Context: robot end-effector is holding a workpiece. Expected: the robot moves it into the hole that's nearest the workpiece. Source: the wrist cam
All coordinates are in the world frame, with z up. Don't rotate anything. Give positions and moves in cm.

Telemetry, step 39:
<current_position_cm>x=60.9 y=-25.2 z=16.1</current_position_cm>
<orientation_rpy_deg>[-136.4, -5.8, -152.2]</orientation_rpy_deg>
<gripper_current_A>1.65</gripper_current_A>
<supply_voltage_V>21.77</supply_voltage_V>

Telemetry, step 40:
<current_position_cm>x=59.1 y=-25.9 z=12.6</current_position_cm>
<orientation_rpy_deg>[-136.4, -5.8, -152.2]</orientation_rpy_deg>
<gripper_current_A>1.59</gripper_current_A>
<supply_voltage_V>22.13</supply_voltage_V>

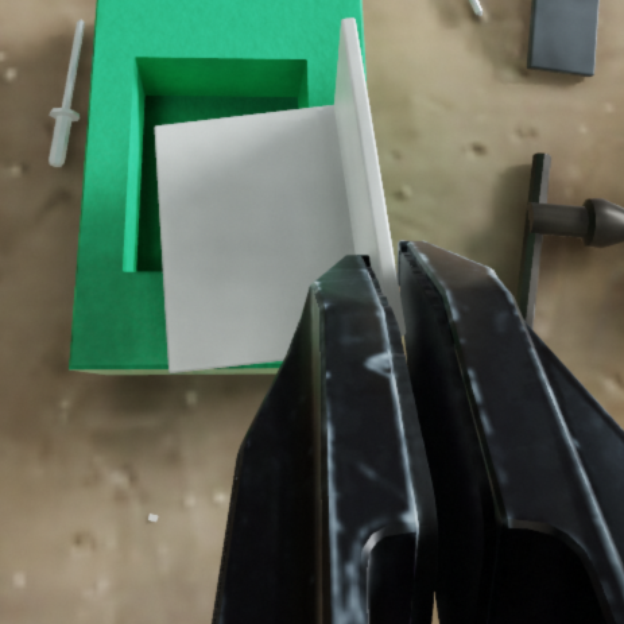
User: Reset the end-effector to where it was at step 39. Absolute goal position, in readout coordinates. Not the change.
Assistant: x=60.9 y=-25.2 z=16.1
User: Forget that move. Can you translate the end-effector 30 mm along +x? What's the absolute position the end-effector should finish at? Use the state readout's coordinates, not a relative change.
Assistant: x=62.1 y=-25.9 z=12.6
